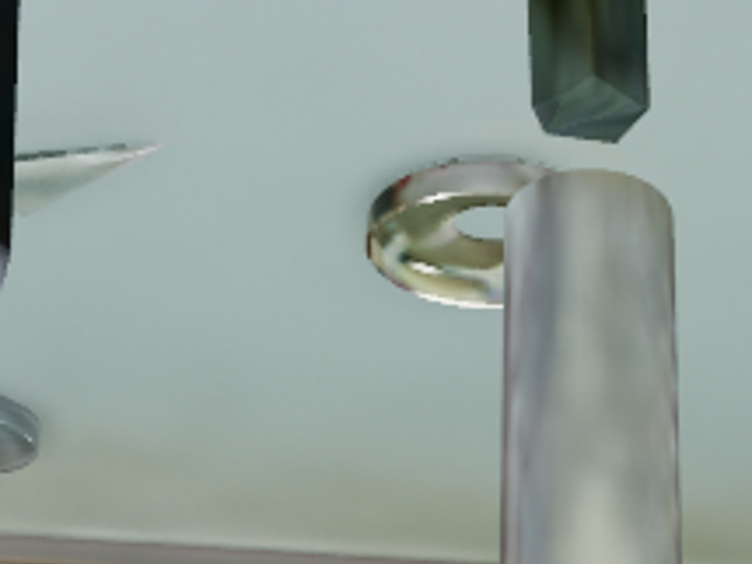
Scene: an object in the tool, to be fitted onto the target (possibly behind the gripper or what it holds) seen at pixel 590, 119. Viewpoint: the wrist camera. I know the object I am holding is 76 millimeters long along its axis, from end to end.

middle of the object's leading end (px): [589, 221]
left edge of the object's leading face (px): [504, 222]
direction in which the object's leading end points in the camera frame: [0.00, -0.94, 0.35]
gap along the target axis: 9 mm
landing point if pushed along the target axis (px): [588, 104]
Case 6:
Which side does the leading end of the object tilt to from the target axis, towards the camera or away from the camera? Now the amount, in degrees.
away, 8°
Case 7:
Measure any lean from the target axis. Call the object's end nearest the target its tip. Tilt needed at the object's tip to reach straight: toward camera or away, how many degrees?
Toward, 8°
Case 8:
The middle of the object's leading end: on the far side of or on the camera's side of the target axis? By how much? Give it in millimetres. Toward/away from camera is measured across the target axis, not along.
camera's side, 2 mm
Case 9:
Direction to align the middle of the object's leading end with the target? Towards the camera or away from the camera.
away
